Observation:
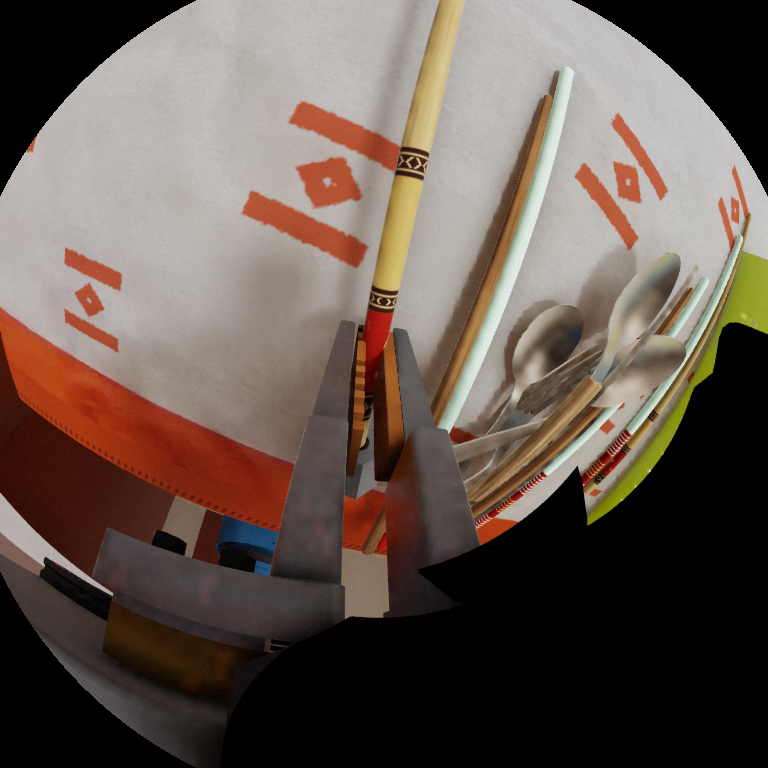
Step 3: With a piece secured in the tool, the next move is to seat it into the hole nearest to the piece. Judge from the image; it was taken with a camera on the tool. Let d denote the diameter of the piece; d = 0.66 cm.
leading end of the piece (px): (354, 442)
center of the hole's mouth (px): (357, 441)
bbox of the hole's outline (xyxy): [344, 432, 369, 450]
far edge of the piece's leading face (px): (356, 435)
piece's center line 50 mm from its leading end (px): (384, 292)
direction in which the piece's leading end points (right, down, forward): [-0.19, 0.81, 0.56]
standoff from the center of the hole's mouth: 2.5 mm
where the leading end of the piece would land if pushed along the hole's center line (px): (354, 447)
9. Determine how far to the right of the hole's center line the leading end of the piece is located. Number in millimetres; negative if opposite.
-0.7
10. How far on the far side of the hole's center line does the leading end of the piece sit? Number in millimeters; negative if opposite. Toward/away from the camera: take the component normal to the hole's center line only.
-2.8
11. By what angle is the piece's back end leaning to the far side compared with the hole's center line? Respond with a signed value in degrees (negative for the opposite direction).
1
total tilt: 1 degree
